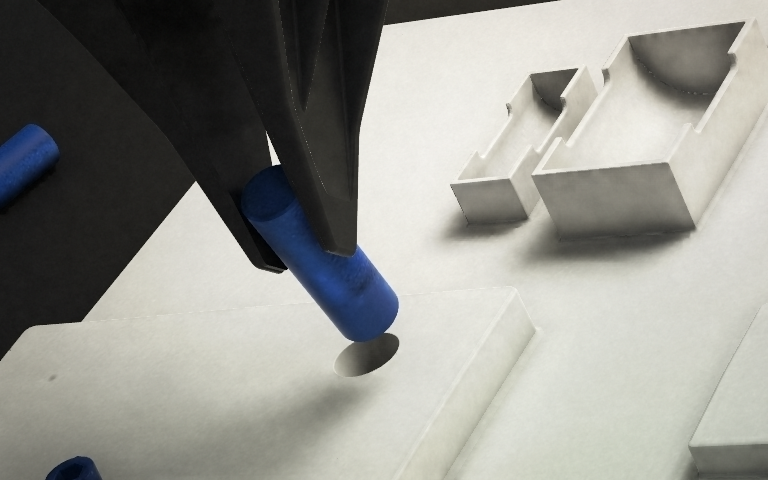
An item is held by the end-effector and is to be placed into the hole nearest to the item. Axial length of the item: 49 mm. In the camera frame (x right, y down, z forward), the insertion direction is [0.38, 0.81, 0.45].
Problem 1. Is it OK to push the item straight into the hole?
No. Swing the item's back end 9 degrees right and 18 degrees away from the camera, pivoting on its bottom. Shift the item 4.7 mm left and 10.3 mm away from the camera. Then slide it straight in.
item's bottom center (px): (369, 314)
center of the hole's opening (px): (366, 354)
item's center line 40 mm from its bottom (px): (289, 214)
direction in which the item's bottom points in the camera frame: [0.44, 0.57, 0.70]
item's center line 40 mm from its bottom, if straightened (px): (301, 171)
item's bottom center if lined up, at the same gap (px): (342, 304)
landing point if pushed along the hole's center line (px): (393, 364)
